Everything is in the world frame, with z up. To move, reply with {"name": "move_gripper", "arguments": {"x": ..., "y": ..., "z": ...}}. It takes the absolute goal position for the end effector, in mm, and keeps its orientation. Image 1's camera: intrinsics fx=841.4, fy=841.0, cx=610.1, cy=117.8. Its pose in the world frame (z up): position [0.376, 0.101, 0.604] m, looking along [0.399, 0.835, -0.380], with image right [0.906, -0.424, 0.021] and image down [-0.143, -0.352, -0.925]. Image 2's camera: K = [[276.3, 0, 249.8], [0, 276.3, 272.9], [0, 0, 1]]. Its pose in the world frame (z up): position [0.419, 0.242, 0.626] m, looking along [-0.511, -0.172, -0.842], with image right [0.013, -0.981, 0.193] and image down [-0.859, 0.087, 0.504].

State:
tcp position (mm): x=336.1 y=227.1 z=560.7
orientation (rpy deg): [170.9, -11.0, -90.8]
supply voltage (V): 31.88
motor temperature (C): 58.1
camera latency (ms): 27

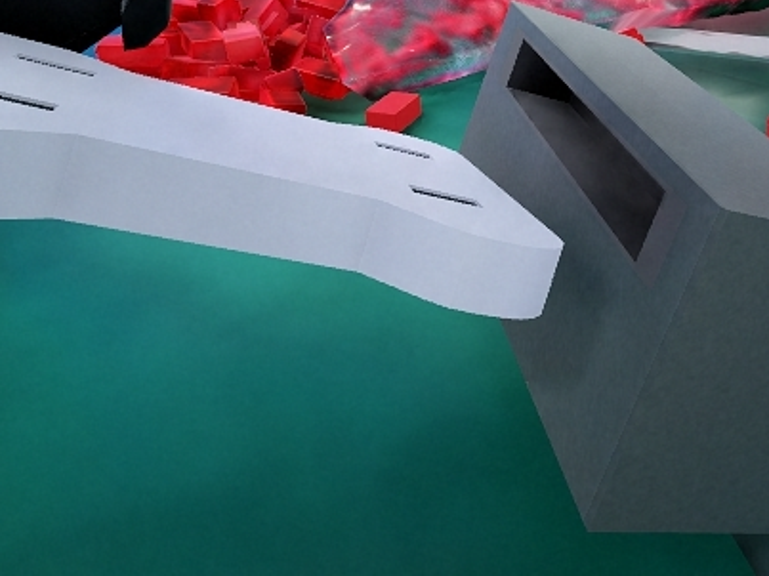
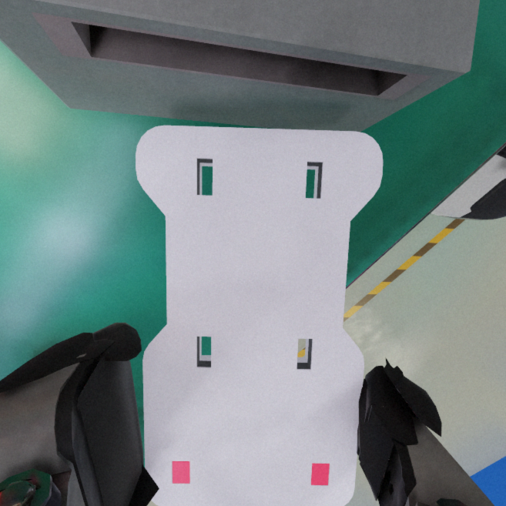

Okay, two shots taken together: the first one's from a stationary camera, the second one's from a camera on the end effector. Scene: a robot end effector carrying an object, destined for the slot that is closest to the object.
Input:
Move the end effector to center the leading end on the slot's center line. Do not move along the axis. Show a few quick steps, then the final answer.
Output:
Now at x=336.1 y=227.1 z=560.7
Move by x=6.4 y=5.2 z=15.5
x: 336.1 + 6.4 = 342.5
y: 227.1 + 5.2 = 232.3
z: 560.7 + 15.5 = 576.2
Answer: {"name": "move_gripper", "arguments": {"x": 342.5, "y": 232.3, "z": 576.2}}
